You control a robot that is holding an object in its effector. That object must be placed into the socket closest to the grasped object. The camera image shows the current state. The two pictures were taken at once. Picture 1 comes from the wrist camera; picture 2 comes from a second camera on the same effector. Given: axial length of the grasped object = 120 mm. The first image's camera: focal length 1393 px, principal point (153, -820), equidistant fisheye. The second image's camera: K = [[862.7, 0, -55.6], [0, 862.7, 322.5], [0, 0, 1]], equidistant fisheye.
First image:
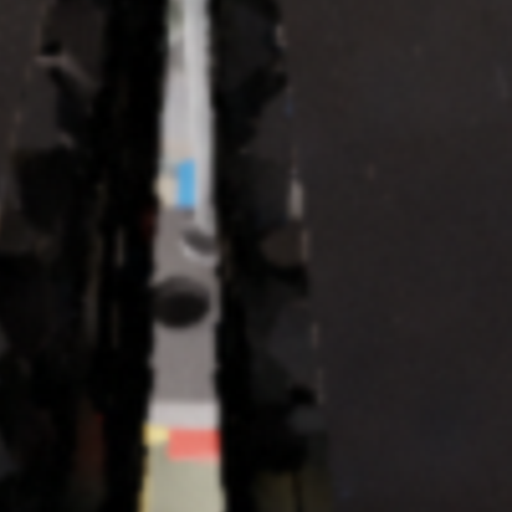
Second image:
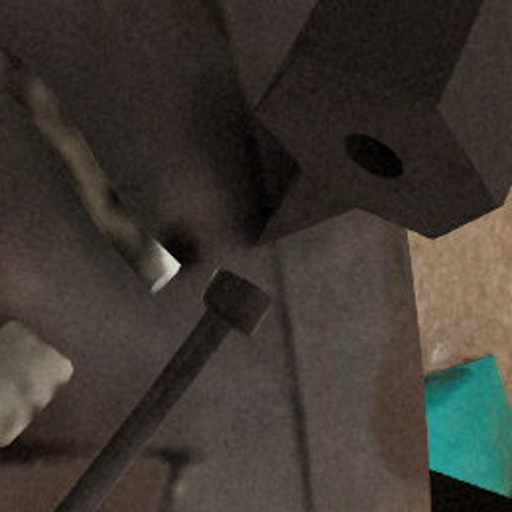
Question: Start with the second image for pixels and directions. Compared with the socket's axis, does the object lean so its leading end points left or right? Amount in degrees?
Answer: Right, 4°
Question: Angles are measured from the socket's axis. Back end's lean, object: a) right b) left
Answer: b
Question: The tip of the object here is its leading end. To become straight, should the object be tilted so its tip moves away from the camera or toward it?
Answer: It should be tilted so its tip moves away from the camera.
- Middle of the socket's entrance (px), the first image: (178, 302)
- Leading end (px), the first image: (214, 241)
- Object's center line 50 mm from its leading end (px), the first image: (199, 51)
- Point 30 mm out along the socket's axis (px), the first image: (166, 248)
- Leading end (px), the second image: (246, 283)
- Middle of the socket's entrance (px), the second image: (372, 156)
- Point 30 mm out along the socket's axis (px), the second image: (260, 361)
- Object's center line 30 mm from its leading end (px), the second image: (91, 496)
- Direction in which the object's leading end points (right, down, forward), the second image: [0.60, -0.80, -0.03]
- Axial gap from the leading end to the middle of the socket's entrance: 23.4 mm
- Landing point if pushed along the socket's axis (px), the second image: (334, 128)
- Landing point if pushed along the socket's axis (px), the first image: (219, 284)
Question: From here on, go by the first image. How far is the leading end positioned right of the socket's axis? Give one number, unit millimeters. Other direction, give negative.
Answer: 5.4
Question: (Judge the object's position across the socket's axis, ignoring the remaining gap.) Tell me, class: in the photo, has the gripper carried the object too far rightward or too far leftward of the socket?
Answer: It has carried it too far rightward.
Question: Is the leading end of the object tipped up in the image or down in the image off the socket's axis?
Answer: Down
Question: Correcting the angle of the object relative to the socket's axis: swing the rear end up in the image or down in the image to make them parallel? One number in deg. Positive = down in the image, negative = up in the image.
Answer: 7
